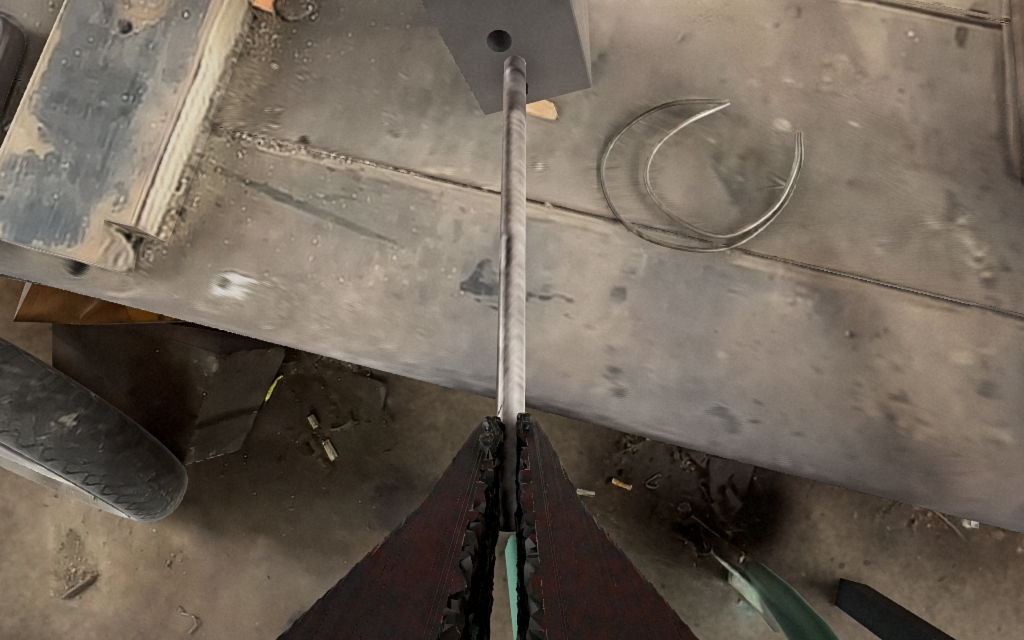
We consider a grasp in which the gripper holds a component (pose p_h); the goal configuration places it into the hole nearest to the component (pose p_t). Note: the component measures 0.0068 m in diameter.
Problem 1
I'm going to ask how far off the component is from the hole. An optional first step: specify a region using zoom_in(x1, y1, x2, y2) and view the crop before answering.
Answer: zoom_in(440, 0, 610, 170)
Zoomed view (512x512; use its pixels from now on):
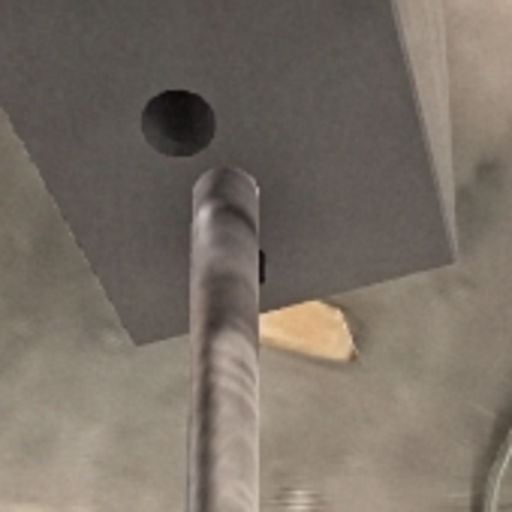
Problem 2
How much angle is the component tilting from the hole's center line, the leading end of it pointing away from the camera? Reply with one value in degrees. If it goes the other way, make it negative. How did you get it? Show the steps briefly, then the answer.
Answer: Leading end at [225, 195]
30 mm back along its center line: [222, 433]
If it were straight, that would be at [222, 439]
The difference has a component of 5.6 px closer to the camera
At about 7.2 px/mm, that's 5.6 / 7.2 = 0.8 mm
Its tail end leans asin(0.8 / 30) = 2° that way, so its leading end points farther from the camera
=> +2
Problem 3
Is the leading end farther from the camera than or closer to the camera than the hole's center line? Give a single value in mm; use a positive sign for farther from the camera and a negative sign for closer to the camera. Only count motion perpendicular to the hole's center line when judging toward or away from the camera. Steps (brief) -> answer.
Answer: Leading end at [225, 195], hole at [178, 124]
Gap along the axis ≈ 15.2 mm
Pushed straight in, it lands at [227, 84]
Its miss has a component of 41.3 px closer to the camera
Scale that way ≈ 8.52 px/mm
Offset = 41.3 / 8.52 = 4.8 mm
=> -4.8
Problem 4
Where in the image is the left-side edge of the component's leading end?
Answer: [192, 194]
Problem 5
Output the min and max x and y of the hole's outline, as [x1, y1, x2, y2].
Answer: [140, 89, 216, 157]
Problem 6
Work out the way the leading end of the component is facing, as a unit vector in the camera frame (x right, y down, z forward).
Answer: [0.01, -0.94, 0.34]
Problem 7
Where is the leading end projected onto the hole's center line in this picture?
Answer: [175, 233]
